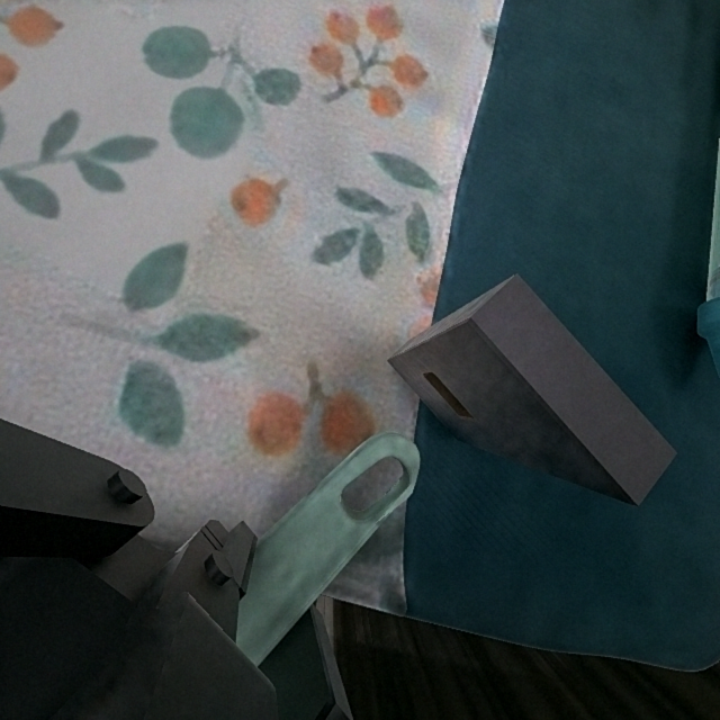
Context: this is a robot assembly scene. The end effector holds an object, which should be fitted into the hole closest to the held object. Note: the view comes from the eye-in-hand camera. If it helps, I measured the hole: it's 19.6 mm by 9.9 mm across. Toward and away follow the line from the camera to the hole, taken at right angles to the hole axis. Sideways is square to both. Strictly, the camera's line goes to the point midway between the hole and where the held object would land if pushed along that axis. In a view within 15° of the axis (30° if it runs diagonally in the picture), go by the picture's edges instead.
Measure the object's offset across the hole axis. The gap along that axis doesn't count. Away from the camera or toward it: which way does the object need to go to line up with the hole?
away

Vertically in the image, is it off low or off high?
Low

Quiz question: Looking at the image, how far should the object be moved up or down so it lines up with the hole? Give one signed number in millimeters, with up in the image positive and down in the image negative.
+2 mm
